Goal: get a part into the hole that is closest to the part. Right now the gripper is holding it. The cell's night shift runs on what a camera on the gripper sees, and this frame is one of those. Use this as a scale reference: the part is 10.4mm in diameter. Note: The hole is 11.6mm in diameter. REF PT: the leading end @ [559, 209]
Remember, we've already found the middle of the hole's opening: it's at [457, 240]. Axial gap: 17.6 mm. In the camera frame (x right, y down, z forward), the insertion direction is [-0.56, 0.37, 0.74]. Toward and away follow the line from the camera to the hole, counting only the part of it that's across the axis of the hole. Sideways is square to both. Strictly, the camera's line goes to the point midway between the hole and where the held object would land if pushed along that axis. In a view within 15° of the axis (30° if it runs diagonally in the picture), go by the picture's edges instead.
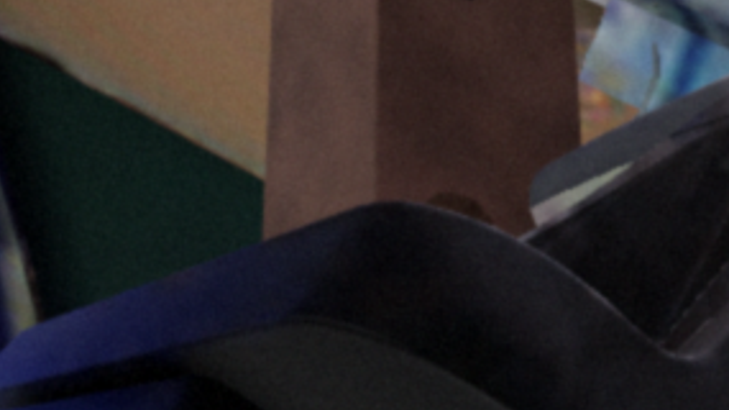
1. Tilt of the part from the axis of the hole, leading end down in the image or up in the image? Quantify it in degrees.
3 deg up

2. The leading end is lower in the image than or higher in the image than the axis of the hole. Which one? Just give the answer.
Lower

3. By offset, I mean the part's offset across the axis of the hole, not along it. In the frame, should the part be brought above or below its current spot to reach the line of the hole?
Above

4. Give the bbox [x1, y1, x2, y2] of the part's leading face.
[522, 166, 594, 253]

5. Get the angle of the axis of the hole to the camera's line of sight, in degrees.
37

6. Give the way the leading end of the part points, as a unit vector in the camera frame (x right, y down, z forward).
[-0.58, 0.31, 0.75]

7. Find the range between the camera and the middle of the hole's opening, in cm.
16.8 cm

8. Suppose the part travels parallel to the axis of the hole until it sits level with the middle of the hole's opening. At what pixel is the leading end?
[470, 257]
